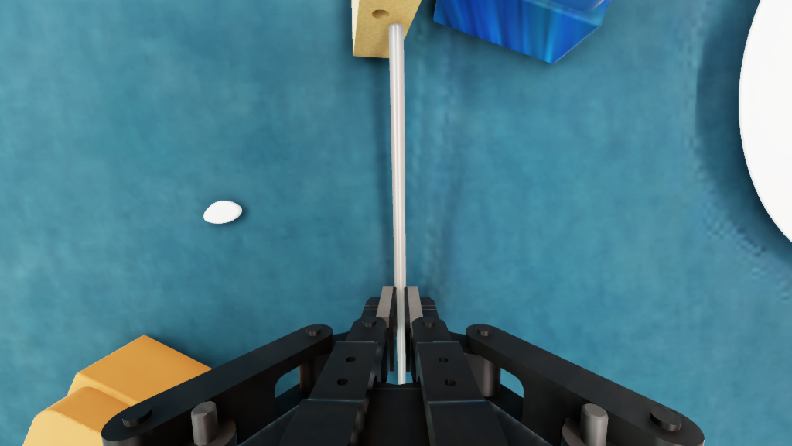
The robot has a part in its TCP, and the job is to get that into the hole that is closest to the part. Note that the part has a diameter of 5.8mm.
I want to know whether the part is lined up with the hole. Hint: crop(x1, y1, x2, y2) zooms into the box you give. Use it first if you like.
crop(340, 0, 450, 110)
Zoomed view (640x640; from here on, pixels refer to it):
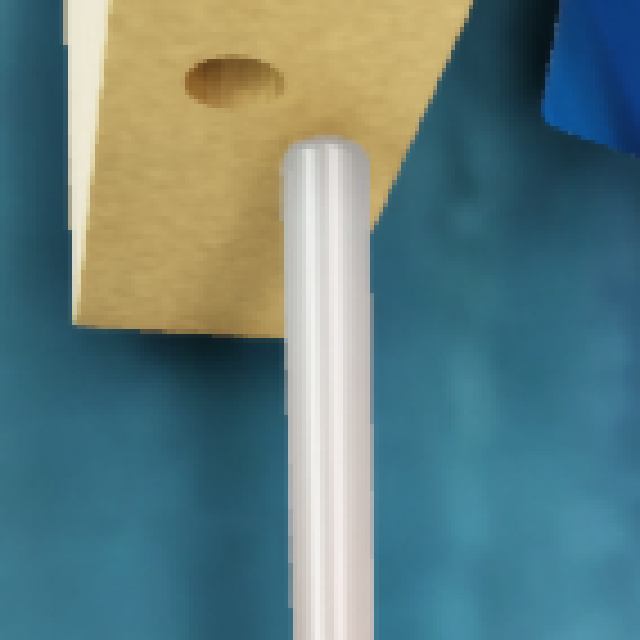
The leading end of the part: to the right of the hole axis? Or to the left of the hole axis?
right
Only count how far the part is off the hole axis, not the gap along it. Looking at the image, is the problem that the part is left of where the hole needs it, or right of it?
It's right of it.
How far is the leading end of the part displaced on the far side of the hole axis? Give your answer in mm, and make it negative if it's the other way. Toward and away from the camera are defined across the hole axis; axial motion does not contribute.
4
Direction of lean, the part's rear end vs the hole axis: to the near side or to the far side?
far side
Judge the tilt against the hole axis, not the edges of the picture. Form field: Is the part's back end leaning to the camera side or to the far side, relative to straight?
The back end leans 8° to the far side.
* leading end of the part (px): [325, 147]
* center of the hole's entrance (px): [234, 84]
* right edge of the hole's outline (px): [285, 83]
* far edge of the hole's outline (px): [236, 110]
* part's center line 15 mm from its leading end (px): [329, 389]
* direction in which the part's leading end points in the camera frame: [-0.02, -0.97, -0.25]
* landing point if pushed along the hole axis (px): [324, 115]
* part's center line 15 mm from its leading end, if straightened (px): [327, 380]
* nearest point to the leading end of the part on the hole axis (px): [235, 117]
